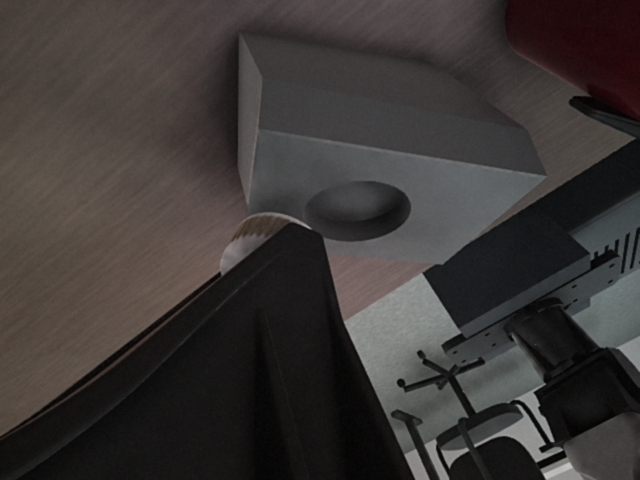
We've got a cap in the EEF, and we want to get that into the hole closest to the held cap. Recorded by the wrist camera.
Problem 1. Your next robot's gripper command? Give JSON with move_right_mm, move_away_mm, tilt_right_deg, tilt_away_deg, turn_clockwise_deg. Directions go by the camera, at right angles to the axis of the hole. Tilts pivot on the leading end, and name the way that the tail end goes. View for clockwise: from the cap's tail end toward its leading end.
{"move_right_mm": 25.1, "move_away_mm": -1.0, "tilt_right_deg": 14, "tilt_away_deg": 17, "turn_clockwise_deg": 0}
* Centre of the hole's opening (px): [356, 215]
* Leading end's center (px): [281, 248]
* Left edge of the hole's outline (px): [302, 216]
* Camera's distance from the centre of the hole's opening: 12.4 cm
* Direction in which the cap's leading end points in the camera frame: [0.23, -0.67, 0.71]
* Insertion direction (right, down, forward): [-0.02, -0.87, 0.50]
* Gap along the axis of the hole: 11.7 mm
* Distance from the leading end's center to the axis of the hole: 25.1 mm
